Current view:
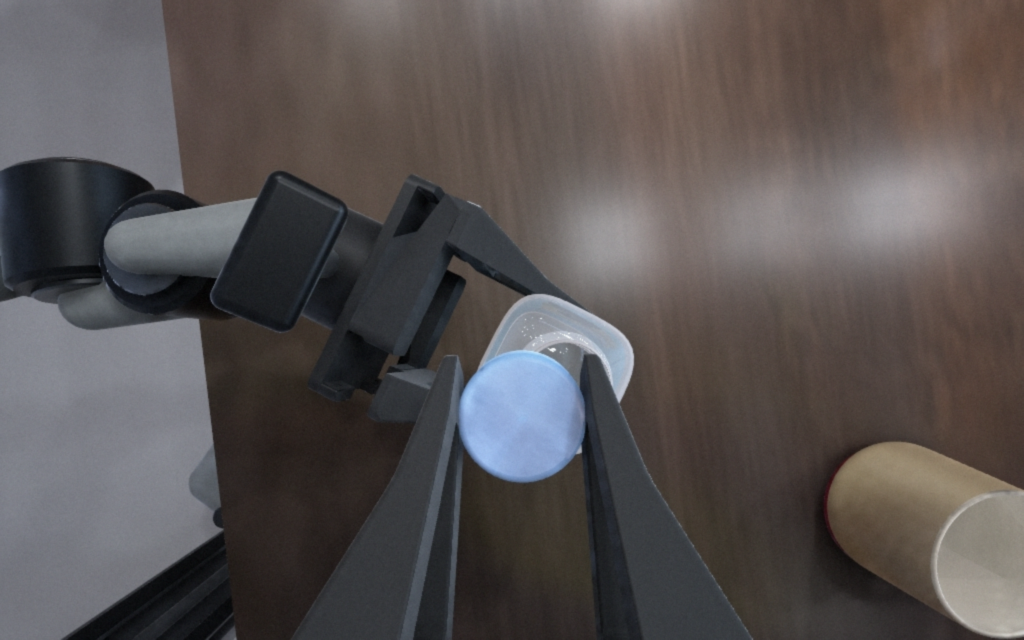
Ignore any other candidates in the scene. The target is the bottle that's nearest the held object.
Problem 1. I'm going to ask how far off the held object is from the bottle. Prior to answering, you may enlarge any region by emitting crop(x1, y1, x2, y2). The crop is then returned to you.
crop(350, 200, 680, 530)
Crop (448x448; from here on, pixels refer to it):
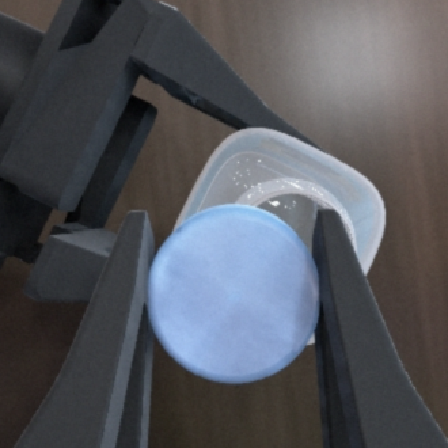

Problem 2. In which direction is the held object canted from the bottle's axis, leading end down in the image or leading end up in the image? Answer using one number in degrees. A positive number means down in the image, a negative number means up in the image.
0

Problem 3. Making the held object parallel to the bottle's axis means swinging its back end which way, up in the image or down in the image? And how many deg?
0°

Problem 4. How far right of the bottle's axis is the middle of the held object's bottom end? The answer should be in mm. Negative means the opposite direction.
-12.9

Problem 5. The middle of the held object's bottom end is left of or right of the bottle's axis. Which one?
left

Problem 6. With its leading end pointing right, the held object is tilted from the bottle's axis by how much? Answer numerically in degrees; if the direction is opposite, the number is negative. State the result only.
+1

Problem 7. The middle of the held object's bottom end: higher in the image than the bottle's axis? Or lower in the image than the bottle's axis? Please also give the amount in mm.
4.3 mm lower

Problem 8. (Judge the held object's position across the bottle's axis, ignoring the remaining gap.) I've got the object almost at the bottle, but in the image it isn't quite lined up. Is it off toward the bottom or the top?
bottom

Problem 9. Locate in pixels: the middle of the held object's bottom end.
(234, 282)

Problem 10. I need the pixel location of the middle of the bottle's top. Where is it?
(294, 253)

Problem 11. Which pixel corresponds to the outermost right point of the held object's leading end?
(313, 283)

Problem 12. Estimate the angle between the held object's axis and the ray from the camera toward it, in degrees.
9

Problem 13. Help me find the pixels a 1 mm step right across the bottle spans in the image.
4.7

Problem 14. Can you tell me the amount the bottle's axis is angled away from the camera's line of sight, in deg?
8

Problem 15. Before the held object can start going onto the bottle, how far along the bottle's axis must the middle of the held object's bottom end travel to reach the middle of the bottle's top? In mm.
Unclear when looking along the axis: about 1 to 17 mm. A look from the side would settle it.

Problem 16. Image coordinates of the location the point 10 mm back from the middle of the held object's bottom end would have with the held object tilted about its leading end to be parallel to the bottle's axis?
(234, 291)

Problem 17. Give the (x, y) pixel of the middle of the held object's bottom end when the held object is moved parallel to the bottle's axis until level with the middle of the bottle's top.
(233, 274)
